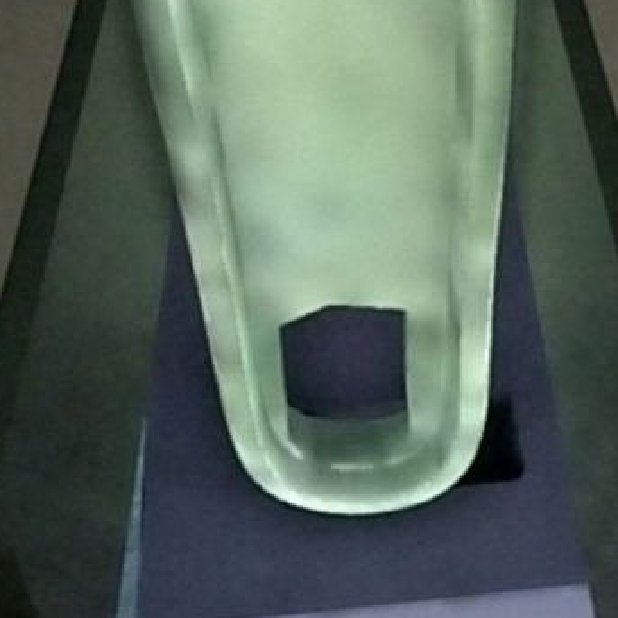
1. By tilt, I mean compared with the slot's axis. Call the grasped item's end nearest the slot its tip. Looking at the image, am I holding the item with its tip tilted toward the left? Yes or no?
Yes
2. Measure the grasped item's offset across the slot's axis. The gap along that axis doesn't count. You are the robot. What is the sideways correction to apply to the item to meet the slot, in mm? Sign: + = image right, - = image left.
+4.5 mm
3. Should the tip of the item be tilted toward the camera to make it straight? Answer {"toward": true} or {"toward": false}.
{"toward": false}
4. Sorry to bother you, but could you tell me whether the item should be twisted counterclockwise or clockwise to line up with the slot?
Counterclockwise
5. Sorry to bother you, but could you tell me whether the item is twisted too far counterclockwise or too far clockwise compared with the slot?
Clockwise
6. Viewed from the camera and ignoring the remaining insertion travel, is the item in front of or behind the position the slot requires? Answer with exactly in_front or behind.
in_front
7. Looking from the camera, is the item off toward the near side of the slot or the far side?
Near side
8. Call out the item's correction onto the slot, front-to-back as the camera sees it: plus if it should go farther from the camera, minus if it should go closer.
+2.4 mm
